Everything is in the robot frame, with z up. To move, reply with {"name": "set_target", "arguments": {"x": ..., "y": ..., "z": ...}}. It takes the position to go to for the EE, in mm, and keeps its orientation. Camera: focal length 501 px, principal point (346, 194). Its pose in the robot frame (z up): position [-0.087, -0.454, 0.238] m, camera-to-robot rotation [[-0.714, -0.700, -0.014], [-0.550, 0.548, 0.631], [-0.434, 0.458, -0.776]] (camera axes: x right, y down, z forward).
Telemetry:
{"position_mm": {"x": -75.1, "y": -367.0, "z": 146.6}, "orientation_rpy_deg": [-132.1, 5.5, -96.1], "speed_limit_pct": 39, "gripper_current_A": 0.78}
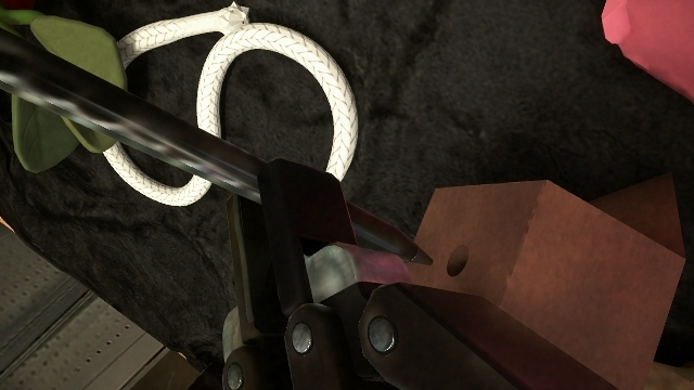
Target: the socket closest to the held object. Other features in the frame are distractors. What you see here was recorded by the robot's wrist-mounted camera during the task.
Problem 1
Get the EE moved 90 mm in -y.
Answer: {"name": "set_target", "arguments": {"x": -75.1, "y": -457.0, "z": 146.6}}
